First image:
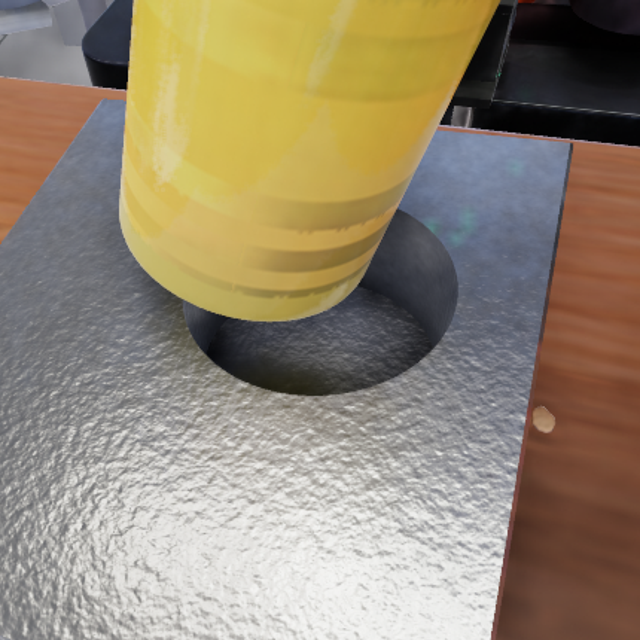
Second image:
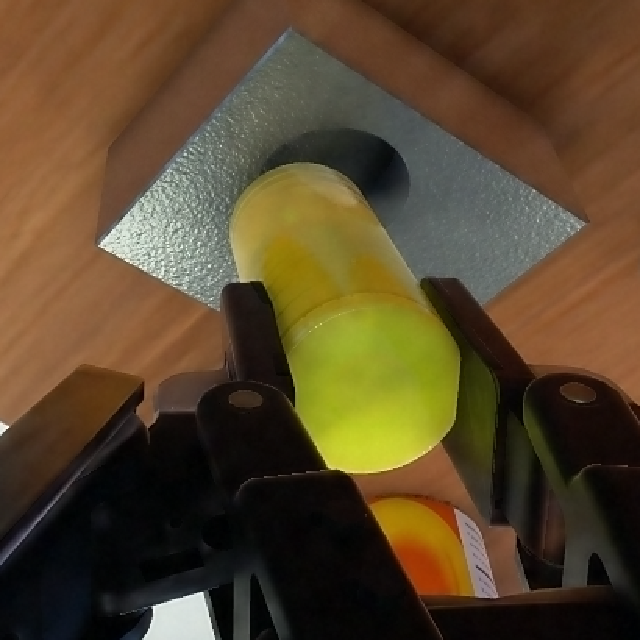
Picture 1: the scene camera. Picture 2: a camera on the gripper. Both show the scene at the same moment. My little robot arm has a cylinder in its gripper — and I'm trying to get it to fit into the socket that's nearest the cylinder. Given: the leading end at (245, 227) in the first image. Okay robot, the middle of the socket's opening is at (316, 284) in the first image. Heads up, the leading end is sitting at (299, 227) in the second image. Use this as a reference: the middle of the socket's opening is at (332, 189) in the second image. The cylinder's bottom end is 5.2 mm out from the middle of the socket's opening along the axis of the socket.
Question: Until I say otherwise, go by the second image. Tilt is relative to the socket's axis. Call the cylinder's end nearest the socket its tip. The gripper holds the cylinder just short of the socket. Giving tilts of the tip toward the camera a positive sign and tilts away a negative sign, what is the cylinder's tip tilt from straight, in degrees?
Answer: -16°

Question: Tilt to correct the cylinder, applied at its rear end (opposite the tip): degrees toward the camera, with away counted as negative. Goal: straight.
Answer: -16°

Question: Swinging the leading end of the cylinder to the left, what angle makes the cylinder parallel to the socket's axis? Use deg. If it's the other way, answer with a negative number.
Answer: -8

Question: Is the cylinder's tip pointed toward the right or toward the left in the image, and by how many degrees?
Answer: Toward the left, 8°

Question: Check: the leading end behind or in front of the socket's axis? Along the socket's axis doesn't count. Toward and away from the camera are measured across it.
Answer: behind

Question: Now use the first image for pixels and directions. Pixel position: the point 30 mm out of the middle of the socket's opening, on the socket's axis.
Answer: (313, 21)

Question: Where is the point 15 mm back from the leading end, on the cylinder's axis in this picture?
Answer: (277, 109)

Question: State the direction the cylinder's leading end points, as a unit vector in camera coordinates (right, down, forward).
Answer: [-0.17, 0.52, 0.83]

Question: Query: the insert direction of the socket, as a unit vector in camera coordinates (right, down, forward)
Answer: [0.14, 0.53, 0.84]

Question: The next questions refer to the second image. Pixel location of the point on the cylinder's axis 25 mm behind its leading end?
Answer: (323, 283)

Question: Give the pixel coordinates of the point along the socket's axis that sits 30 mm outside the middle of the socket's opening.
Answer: (349, 292)

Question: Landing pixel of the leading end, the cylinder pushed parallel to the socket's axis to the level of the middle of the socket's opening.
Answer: (297, 211)

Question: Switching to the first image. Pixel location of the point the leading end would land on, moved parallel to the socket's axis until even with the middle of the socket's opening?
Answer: (249, 260)

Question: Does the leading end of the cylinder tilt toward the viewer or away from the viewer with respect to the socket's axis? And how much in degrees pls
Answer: 0°
